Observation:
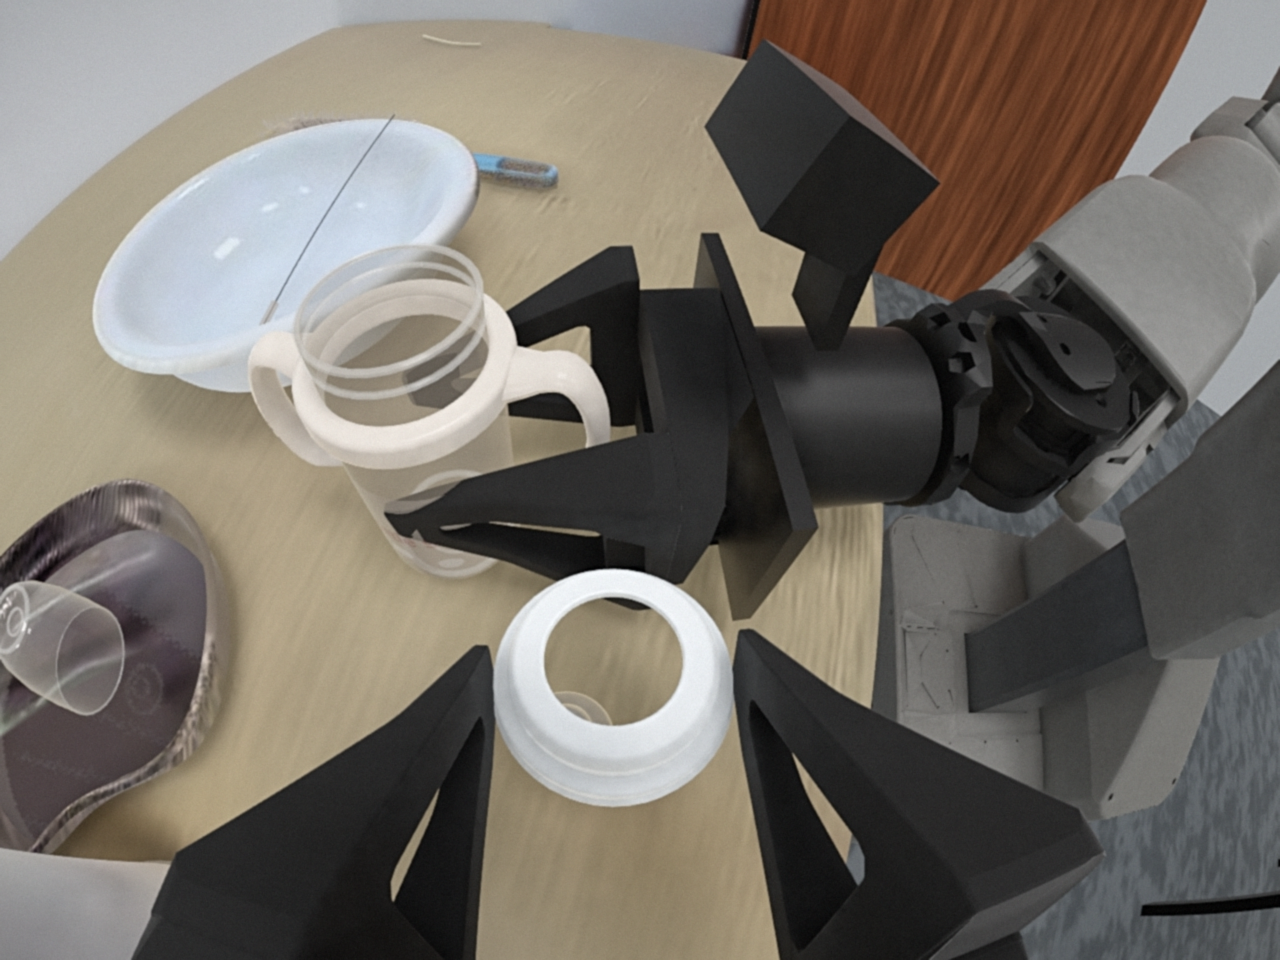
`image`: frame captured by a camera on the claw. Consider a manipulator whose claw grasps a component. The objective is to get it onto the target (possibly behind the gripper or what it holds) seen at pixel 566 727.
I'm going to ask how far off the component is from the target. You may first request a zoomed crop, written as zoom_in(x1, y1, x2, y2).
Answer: zoom_in(370, 530, 770, 930)
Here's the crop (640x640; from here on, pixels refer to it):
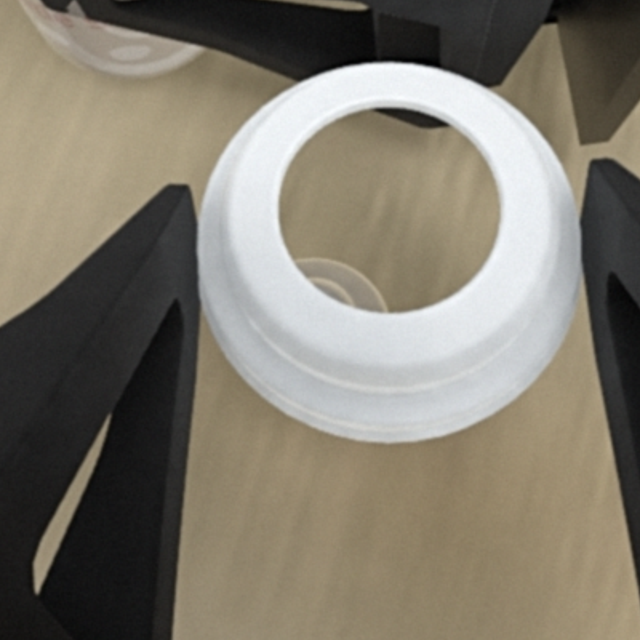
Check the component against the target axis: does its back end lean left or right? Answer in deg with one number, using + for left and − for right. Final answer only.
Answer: +3.8
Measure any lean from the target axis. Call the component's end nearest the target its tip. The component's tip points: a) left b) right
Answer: b
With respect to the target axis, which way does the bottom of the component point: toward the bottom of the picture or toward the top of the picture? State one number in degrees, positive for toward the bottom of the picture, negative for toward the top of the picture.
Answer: +3.8
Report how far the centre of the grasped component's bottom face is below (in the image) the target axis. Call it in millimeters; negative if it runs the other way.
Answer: -8
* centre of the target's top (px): [313, 316]
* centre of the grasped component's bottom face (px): [389, 253]
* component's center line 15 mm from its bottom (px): [389, 224]
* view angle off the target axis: 5.9°
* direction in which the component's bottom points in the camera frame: [-0.05, 0.58, 0.81]
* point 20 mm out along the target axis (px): [312, 299]
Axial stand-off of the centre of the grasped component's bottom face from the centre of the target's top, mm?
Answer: Unclear from nearly end-on: about 0 to 10 mm. A look from the side would settle it.
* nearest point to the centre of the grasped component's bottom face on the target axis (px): [313, 310]
